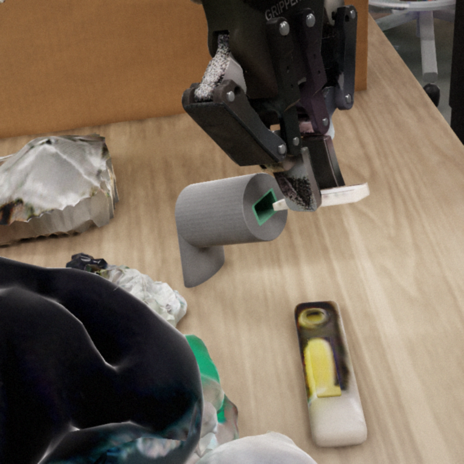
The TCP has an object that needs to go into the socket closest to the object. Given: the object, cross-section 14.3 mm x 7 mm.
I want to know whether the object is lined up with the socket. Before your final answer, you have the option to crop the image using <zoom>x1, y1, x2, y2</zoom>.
<zoom>210, 130, 350, 270</zoom>
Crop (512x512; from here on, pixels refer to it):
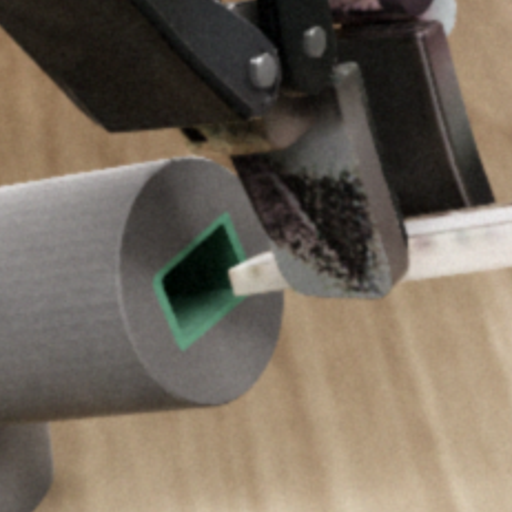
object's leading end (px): [251, 273]
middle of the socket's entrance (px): [204, 281]
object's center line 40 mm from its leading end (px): [455, 243]
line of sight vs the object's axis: 50°

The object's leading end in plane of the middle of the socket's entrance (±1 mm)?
no
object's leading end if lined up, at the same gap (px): [239, 276]
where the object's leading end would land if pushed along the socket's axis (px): [215, 278]

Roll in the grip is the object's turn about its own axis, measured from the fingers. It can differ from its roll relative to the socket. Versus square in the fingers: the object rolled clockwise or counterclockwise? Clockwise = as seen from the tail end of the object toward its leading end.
clockwise

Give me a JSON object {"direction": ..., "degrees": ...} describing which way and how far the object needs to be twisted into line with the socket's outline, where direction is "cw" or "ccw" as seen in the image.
{"direction": "ccw", "degrees": 11}

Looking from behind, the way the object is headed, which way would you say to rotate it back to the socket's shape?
Counterclockwise.

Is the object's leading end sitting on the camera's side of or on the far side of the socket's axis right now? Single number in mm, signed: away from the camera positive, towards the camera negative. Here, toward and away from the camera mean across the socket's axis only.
+3

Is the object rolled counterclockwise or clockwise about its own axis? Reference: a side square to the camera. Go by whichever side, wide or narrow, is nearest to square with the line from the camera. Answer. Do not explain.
counterclockwise
